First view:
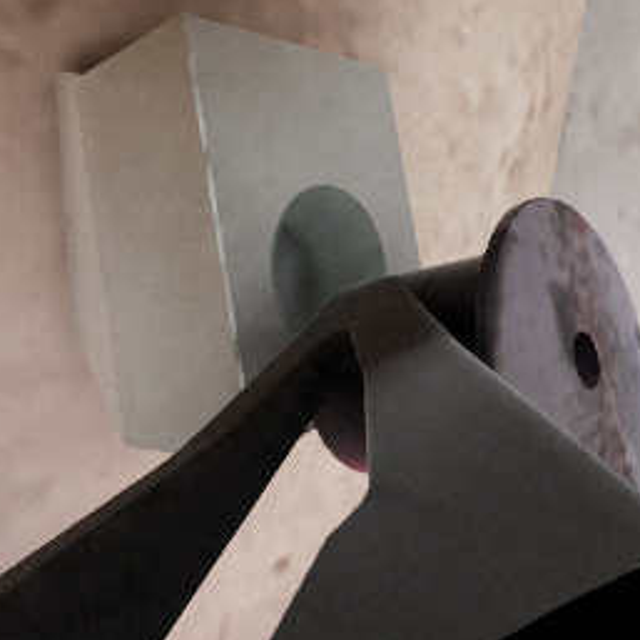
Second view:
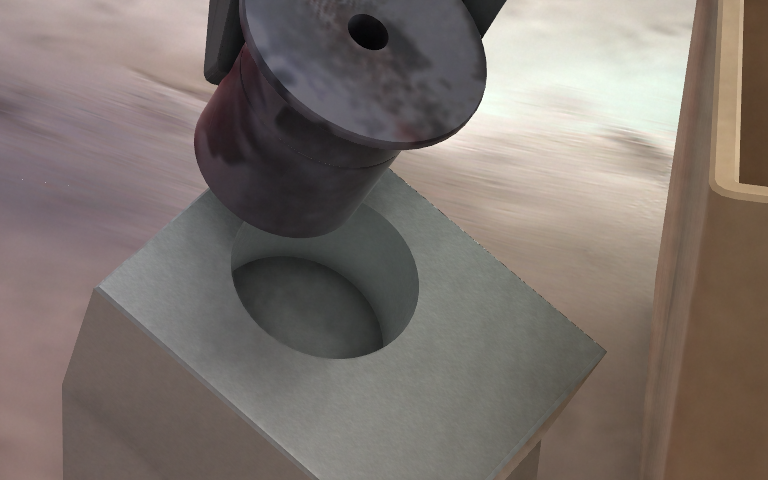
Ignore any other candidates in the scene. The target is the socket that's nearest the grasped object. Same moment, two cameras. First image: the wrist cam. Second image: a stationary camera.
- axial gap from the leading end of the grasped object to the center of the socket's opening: 0.93 cm
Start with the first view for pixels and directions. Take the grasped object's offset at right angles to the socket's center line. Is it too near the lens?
Yes
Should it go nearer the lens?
No
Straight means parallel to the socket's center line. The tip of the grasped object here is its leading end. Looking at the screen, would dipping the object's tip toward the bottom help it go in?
No
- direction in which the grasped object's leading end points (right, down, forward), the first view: [-0.71, 0.25, 0.66]
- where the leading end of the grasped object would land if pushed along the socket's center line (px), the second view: [266, 189]
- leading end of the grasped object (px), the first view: [372, 373]
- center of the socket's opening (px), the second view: [325, 272]
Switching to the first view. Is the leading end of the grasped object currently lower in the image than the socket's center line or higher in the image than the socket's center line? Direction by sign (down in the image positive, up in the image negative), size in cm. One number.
2.10
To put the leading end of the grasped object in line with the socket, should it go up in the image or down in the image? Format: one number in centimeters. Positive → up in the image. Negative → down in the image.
2.10
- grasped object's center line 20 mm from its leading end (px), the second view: [316, 106]
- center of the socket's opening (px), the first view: [336, 270]
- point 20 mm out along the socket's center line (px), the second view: [352, 219]
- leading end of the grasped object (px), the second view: [276, 164]
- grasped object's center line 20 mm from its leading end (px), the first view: [453, 368]
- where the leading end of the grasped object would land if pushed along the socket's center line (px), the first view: [335, 372]
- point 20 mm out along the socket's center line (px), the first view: [414, 259]
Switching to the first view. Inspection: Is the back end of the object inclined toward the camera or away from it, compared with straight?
The back end is inclined 8° toward the camera.
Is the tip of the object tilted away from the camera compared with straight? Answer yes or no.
yes
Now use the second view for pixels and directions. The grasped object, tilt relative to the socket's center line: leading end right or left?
left
